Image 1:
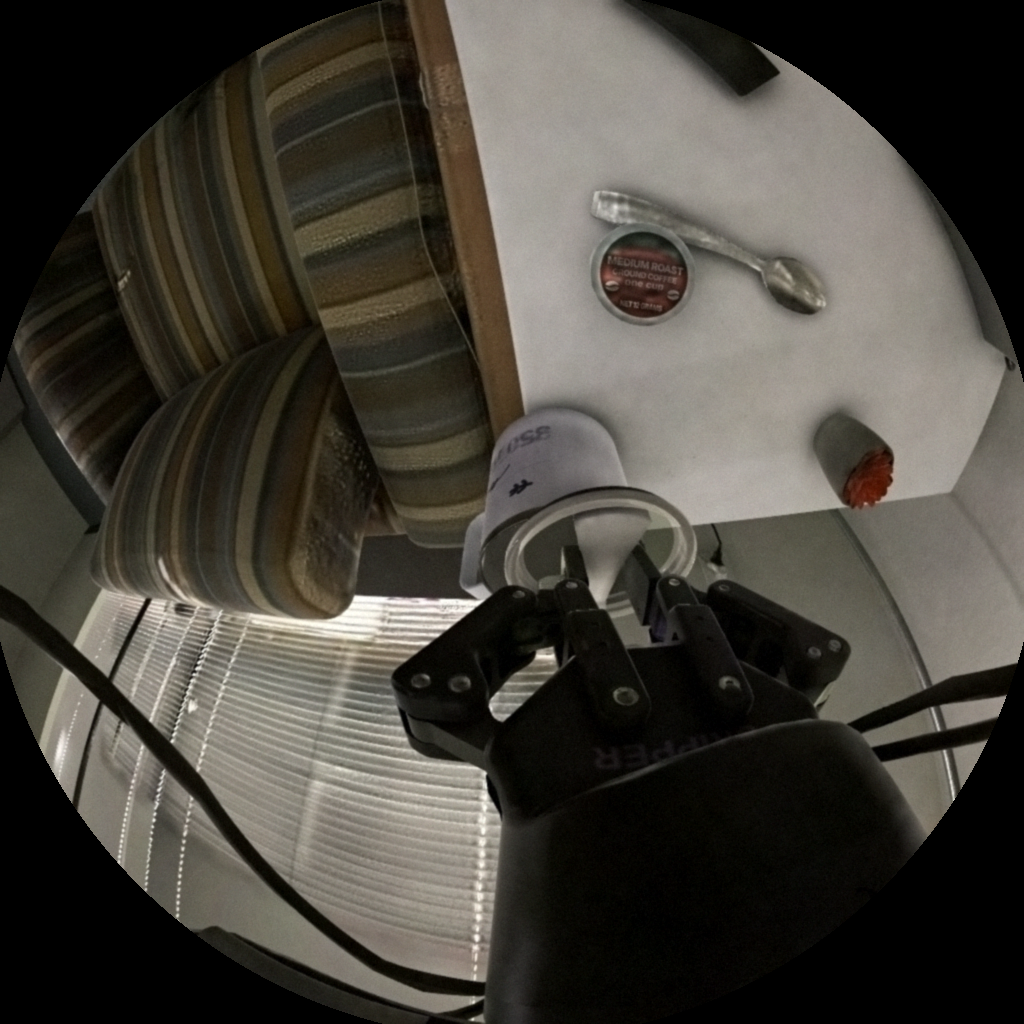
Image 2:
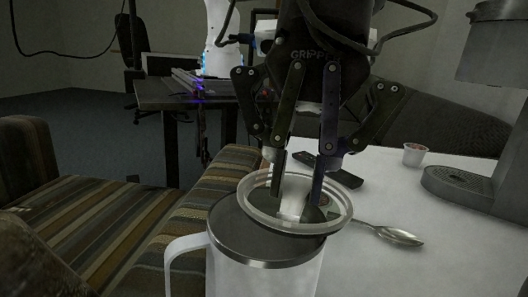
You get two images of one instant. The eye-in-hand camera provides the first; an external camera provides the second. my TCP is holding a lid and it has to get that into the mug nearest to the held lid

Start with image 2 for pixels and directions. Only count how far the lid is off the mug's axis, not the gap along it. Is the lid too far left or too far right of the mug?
right

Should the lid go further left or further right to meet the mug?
left

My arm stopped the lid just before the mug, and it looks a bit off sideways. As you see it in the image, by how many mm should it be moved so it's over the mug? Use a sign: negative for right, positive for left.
+17.8 mm

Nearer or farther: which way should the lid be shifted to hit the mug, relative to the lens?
Nearer

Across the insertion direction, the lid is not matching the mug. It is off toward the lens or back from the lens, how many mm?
Back from the lens, 17.5 mm.
